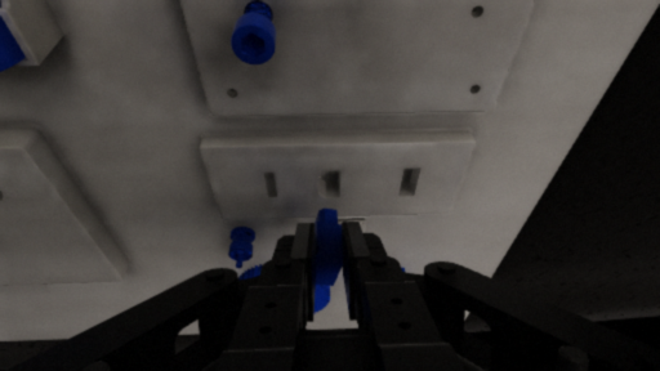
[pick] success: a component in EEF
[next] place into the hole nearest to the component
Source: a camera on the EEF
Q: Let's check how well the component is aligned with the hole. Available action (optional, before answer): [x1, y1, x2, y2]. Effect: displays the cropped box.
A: [240, 130, 400, 290]
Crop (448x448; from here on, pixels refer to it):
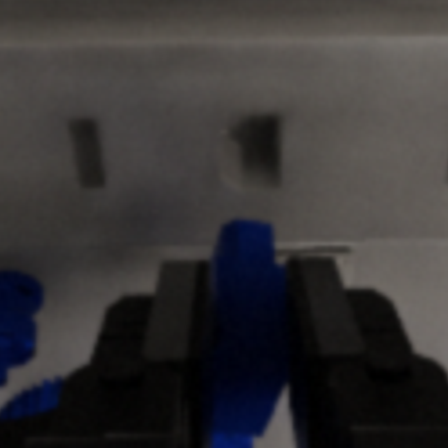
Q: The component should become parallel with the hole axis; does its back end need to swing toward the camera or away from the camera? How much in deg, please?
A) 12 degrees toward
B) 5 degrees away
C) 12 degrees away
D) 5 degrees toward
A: B
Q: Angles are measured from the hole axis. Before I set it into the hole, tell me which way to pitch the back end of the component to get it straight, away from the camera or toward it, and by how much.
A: Away from the camera by 5°
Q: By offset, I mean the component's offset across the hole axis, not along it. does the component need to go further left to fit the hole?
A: no
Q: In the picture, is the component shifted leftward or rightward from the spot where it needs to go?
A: It's shifted leftward.
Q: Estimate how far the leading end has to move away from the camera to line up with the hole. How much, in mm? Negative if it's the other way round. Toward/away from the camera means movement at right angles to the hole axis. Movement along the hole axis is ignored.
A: -7
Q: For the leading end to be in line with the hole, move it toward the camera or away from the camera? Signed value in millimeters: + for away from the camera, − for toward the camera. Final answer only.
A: -7
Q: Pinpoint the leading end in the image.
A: (236, 255)
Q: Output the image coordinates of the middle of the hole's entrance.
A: (251, 155)
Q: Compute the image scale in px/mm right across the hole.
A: 6.0
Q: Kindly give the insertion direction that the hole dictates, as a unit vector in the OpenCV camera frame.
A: [-0.04, -0.74, 0.67]
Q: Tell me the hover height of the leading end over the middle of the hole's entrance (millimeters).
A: 15
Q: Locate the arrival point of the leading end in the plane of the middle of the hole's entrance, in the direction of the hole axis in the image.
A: (233, 185)
